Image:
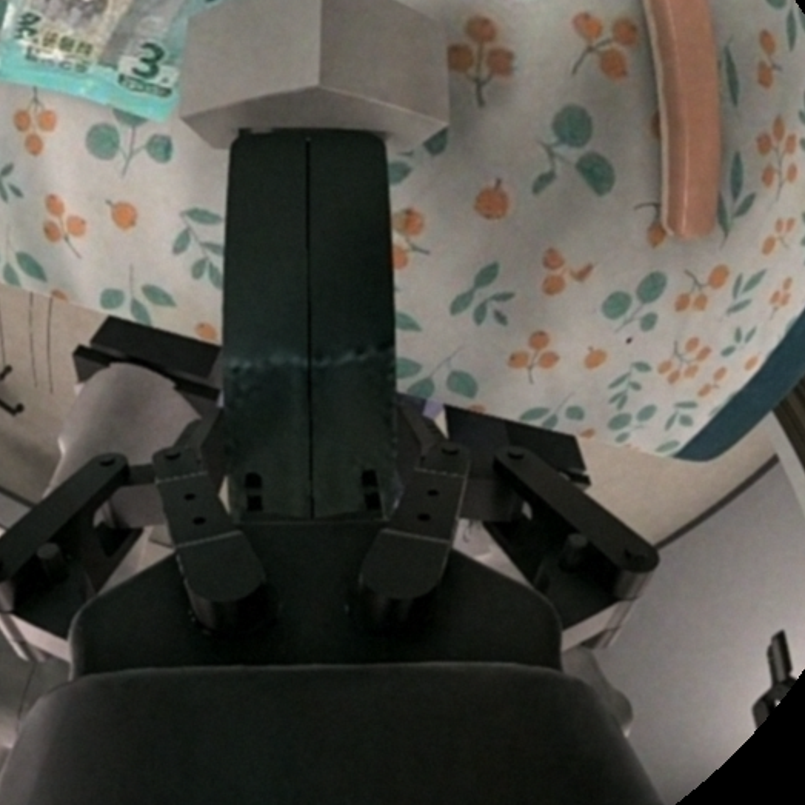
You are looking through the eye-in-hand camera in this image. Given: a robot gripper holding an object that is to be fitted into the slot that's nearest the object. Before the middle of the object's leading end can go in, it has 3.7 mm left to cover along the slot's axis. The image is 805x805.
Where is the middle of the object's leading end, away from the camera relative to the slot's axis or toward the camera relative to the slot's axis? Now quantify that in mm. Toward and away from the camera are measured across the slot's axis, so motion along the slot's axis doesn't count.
Unclear from this view: probably between 4.0 mm toward and 8.0 mm away. A closer look or another angle would help.
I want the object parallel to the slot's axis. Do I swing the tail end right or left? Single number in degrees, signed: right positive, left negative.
-1
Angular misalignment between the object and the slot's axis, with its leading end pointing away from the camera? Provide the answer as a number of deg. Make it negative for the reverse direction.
+18
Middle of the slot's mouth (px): (312, 133)
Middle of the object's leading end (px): (308, 141)
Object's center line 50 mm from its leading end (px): (308, 255)
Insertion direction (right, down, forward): [0.02, -0.96, -0.26]
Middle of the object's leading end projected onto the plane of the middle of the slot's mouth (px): (308, 133)
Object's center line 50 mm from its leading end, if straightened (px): (306, 259)
